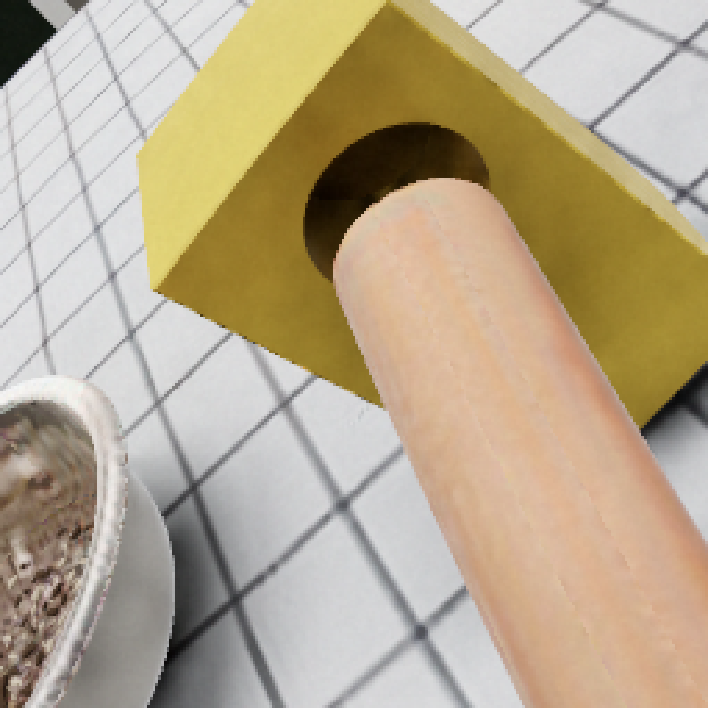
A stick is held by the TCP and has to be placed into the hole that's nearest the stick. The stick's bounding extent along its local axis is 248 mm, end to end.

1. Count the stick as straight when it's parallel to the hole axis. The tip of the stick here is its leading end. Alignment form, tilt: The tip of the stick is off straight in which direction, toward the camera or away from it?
The tip is off straight by 13° toward the camera.
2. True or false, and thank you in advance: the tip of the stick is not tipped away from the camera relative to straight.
True
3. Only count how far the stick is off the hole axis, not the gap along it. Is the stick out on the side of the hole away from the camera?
No
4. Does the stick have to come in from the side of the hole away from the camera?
No
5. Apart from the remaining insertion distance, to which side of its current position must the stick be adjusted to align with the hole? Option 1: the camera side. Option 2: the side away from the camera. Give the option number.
2
